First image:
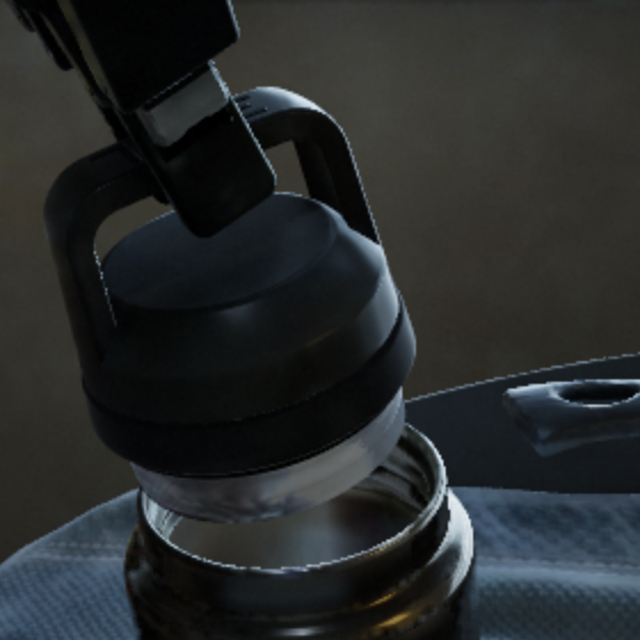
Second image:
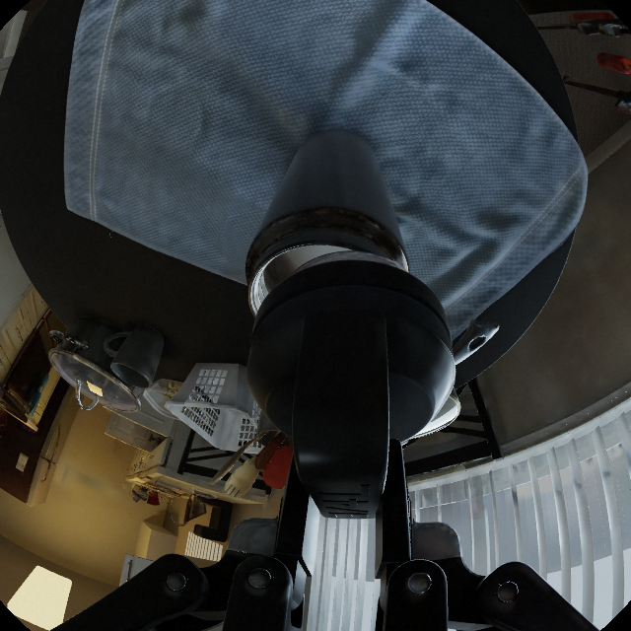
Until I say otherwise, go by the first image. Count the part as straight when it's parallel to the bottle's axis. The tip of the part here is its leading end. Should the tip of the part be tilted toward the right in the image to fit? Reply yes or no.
no
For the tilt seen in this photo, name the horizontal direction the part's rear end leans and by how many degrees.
Left, 7.3°
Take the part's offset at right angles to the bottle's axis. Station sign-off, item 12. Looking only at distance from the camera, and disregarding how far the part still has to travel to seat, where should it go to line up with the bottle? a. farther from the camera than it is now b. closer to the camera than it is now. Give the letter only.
b
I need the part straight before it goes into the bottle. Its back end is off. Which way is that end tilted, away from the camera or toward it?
Toward the camera.
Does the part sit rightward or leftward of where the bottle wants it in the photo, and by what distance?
Leftward, 4 mm
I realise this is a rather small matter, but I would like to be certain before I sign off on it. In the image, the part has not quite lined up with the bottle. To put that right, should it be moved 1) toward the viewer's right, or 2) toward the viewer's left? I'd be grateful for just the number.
1
